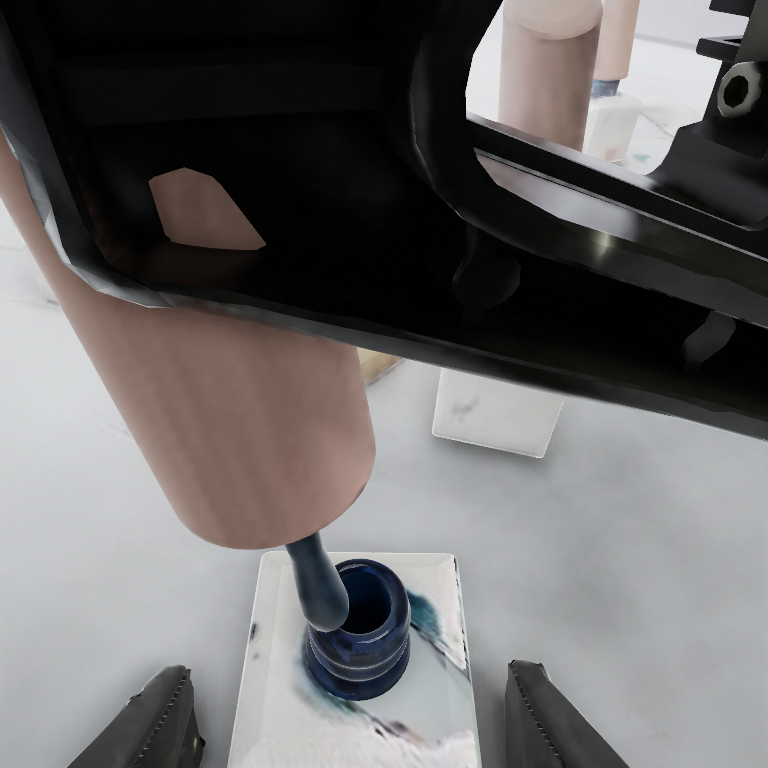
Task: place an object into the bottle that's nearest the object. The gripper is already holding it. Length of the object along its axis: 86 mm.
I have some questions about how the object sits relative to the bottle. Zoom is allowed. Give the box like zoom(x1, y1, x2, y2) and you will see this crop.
zoom(100, 358, 510, 768)
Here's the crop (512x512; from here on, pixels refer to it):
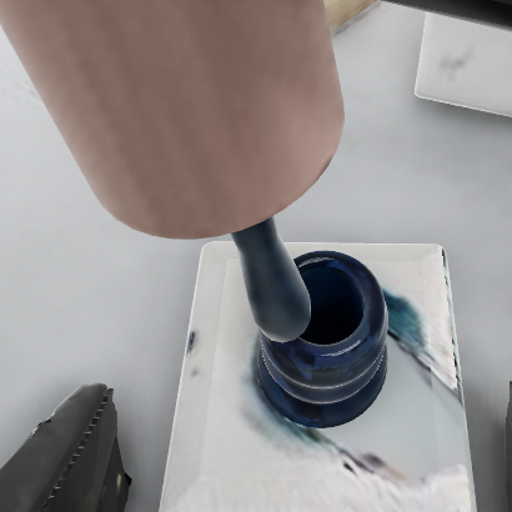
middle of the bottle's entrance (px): (324, 300)
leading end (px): (287, 322)
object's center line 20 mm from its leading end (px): (235, 178)
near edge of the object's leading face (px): (286, 348)
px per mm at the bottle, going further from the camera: 10.3
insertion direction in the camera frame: [-0.04, 0.73, 0.68]
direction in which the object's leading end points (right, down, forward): [0.11, 0.74, 0.66]
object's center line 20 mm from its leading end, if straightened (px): (281, 181)
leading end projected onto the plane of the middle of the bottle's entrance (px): (288, 346)

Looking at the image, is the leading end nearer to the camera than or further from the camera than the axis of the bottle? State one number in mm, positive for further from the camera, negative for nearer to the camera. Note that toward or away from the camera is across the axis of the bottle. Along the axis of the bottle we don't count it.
-4

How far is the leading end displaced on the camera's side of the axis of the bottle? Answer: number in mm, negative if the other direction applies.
4

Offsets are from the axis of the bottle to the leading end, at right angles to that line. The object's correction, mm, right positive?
3 mm

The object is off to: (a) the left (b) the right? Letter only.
a

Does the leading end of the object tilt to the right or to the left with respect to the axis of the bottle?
right

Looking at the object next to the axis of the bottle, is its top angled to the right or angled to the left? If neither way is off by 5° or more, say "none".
left

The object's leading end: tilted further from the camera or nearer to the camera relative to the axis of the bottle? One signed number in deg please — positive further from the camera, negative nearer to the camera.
-1

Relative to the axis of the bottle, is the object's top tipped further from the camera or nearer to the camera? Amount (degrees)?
1° further
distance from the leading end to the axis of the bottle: 5 mm
